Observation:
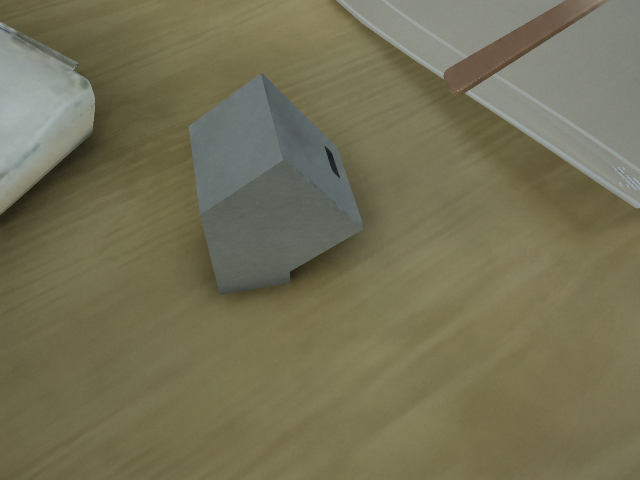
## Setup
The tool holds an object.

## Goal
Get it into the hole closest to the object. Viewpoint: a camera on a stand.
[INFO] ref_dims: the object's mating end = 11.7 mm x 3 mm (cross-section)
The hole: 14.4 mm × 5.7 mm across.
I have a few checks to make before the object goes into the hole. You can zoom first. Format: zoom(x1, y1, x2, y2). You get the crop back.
zoom(210, 0, 570, 360)
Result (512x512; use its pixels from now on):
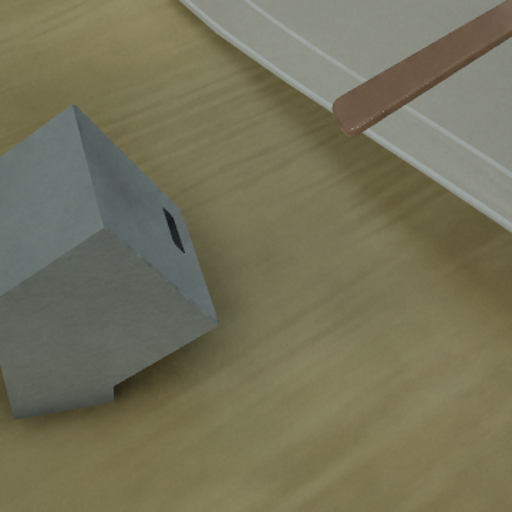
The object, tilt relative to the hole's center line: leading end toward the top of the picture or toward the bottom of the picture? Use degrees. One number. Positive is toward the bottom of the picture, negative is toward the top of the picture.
-1.3
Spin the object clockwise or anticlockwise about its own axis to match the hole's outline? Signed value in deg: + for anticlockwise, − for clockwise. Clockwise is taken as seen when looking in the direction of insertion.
-3.7
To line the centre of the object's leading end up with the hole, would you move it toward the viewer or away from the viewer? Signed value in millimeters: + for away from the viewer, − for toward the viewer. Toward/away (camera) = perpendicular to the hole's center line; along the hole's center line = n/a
2
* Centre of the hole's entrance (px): [173, 229]
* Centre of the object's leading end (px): [338, 122]
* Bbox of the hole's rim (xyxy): [161, 205, 185, 254]
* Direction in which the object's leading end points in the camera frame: [-0.83, 0.46, 0.33]
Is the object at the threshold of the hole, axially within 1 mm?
No
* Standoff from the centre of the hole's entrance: 49 mm
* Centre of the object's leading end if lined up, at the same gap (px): [339, 124]
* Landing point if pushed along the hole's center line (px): [170, 229]
